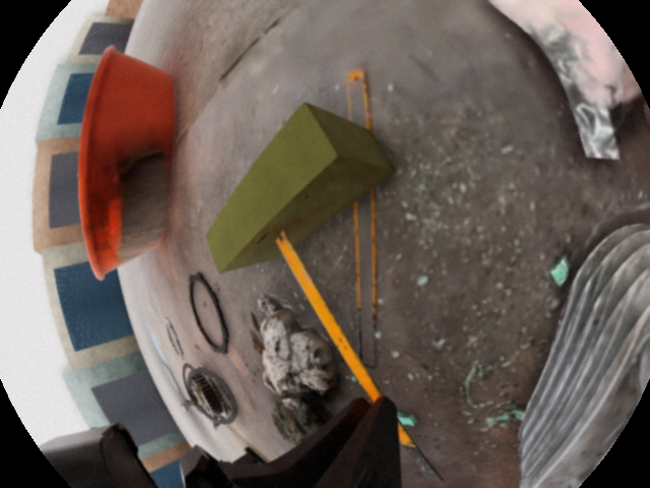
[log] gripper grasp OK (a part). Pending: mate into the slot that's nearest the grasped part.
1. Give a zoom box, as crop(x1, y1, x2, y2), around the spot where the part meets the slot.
crop(230, 190, 350, 310)
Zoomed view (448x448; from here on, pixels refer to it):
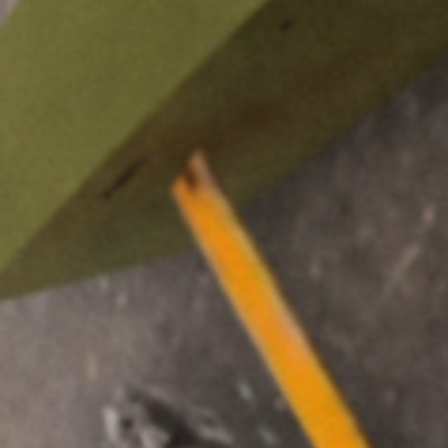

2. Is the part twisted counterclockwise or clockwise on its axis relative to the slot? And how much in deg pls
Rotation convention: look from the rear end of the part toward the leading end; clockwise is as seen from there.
Counterclockwise, 13°

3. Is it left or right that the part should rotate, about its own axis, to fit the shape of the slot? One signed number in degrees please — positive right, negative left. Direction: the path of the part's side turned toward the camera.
13

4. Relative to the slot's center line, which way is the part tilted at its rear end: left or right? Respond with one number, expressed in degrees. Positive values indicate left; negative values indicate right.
-5

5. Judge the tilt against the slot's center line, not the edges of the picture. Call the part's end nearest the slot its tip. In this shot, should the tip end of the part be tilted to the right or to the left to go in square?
It should be tilted to the right.

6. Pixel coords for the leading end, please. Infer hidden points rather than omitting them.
(185, 169)

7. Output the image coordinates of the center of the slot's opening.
(126, 176)

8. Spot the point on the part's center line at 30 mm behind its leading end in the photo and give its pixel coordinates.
(300, 372)

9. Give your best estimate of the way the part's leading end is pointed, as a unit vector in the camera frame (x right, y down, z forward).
[-0.51, -0.85, 0.16]

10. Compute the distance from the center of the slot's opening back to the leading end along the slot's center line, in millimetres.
2.6 mm

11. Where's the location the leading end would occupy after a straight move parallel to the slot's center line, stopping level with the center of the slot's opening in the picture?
(177, 151)
